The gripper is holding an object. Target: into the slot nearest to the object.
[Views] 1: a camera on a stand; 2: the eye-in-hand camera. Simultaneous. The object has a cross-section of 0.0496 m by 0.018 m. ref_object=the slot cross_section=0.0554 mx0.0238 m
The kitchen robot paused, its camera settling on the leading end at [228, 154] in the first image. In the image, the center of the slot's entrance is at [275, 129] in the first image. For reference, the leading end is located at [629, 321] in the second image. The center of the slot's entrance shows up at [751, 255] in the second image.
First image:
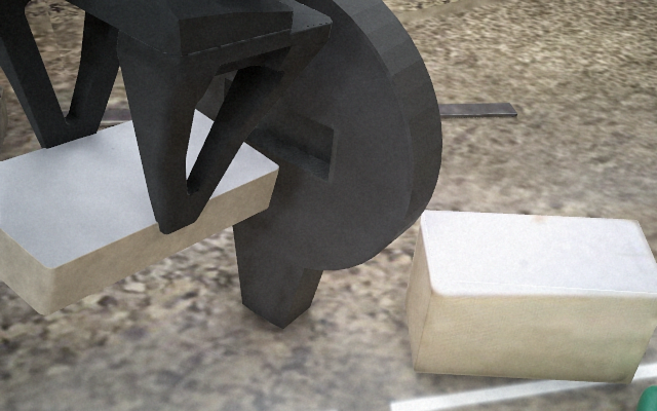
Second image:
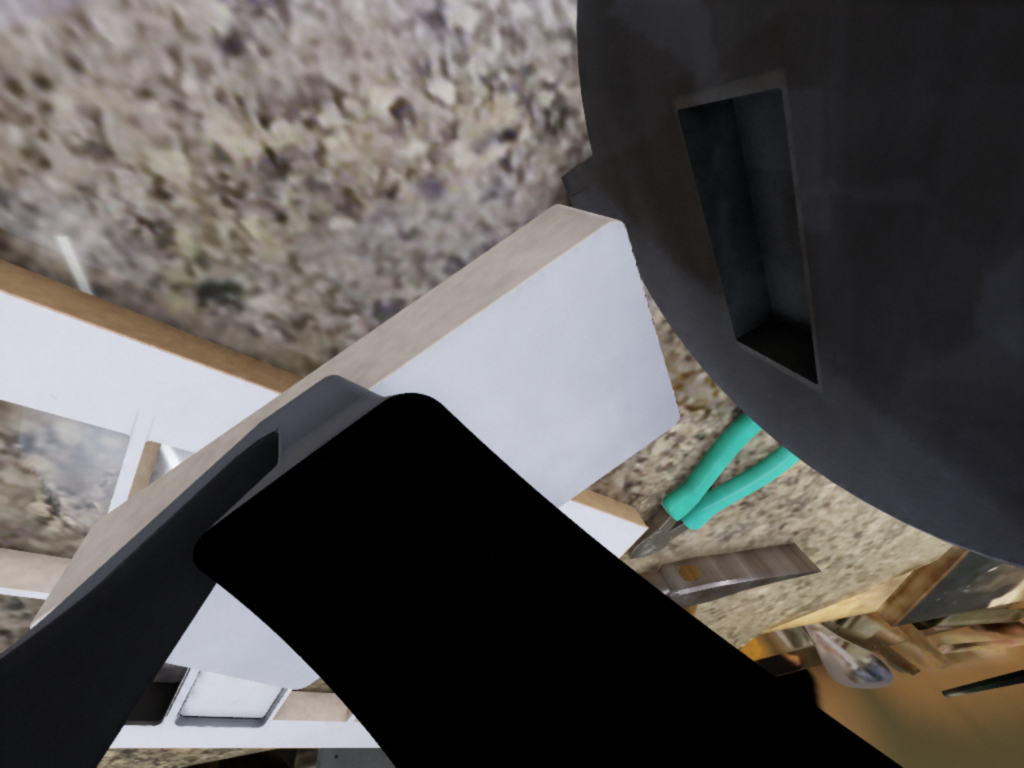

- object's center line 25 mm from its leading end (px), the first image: [181, 172]
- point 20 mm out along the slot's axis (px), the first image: [242, 147]
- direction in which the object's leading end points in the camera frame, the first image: [0.59, -0.31, 0.74]
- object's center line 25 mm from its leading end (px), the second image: [526, 393]
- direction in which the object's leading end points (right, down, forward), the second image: [0.82, -0.57, 0.02]
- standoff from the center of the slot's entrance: 26 mm
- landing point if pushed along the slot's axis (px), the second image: [747, 247]
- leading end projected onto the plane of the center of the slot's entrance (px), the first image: [272, 129]
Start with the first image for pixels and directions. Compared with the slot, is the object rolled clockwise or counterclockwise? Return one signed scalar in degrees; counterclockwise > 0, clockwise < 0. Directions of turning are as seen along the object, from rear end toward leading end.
-7
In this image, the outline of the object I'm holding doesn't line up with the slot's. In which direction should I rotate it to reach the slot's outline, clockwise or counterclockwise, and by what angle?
Counterclockwise, 7°.
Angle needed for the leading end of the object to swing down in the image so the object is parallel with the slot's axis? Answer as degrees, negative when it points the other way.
-6
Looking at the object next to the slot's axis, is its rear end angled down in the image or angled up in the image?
up
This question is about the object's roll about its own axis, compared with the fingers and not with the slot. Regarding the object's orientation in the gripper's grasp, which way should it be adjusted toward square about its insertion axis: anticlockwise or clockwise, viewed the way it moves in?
Anticlockwise
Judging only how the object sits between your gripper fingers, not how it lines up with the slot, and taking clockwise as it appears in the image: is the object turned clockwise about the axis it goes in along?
Yes
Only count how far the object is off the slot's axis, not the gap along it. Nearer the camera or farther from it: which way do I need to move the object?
Nearer the camera.
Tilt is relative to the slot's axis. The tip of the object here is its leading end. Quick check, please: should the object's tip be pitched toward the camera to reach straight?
Yes
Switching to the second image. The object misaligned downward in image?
No
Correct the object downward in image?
Yes
